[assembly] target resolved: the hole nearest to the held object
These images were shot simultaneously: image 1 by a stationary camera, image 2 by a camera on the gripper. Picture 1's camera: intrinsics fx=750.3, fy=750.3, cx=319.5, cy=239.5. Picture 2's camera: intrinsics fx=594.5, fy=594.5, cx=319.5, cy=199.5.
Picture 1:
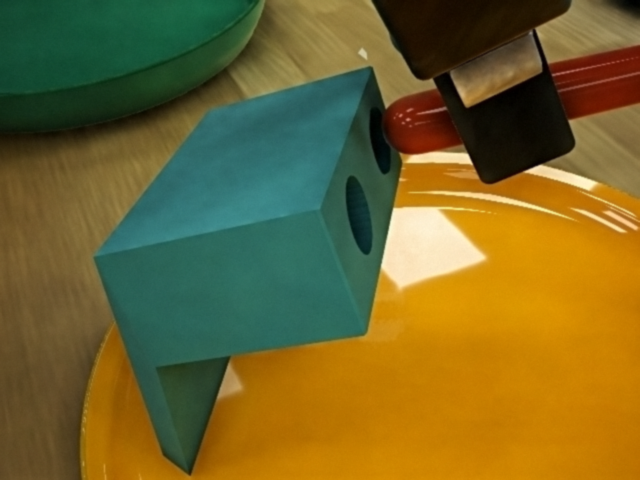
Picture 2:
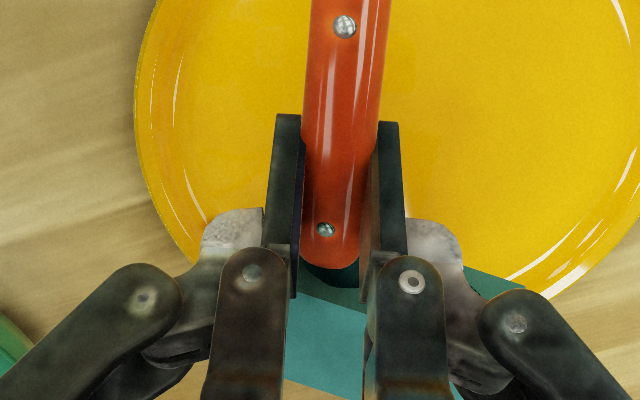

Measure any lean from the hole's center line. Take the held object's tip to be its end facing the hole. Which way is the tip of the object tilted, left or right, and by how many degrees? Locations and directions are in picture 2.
Right, 12 degrees
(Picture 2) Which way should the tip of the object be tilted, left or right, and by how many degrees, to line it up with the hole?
Left, 12 degrees
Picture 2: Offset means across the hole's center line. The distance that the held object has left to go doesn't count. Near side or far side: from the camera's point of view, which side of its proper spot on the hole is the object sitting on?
Near side
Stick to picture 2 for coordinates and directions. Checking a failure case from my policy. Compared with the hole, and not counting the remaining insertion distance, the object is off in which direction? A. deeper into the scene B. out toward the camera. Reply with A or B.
B
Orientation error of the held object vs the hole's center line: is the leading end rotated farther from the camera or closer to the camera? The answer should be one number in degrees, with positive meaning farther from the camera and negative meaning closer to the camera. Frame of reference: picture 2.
-4
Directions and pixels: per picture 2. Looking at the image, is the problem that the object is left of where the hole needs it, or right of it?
It's left of it.
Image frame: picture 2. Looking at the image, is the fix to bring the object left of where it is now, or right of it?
The fix is to bring it right.
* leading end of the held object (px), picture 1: (382,131)
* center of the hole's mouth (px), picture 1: (380,140)
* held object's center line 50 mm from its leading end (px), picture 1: (600,81)
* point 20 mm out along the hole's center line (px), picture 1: (466,119)
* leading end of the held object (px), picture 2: (326,261)
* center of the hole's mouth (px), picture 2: (337,263)
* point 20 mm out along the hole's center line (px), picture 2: (359,214)
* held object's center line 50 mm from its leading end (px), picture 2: (341,92)
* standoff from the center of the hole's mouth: 0 mm
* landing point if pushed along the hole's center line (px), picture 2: (326,262)
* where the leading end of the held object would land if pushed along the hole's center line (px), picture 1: (380,132)
